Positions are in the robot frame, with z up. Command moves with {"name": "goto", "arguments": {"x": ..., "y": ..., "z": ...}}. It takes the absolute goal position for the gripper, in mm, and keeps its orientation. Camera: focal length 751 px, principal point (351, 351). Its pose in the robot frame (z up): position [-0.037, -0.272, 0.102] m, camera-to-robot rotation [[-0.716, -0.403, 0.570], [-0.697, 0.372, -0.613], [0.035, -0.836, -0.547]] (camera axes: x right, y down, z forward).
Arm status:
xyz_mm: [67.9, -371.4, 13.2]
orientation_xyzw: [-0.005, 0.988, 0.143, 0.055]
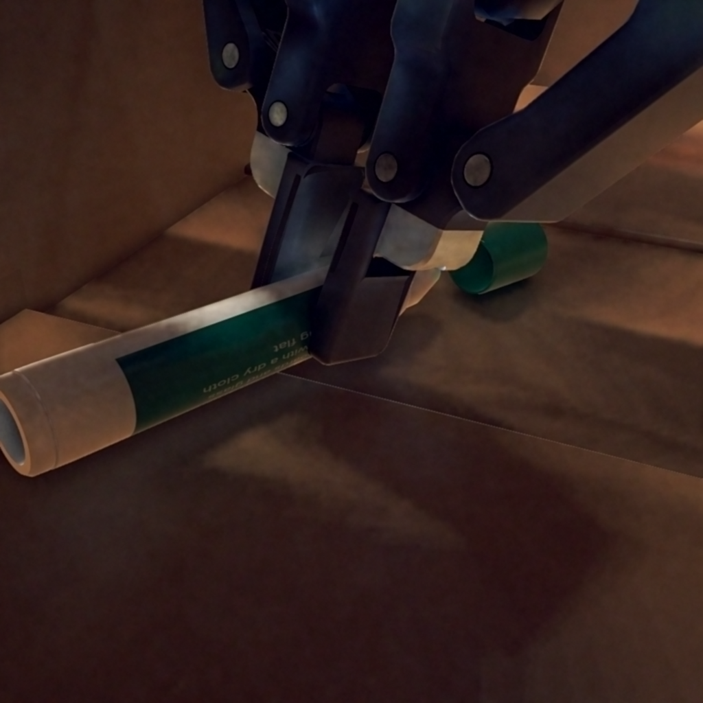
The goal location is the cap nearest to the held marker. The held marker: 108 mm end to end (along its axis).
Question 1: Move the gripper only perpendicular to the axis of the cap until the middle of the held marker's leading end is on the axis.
{"name": "goto", "arguments": {"x": 63.0, "y": -371.4, "z": 12.6}}
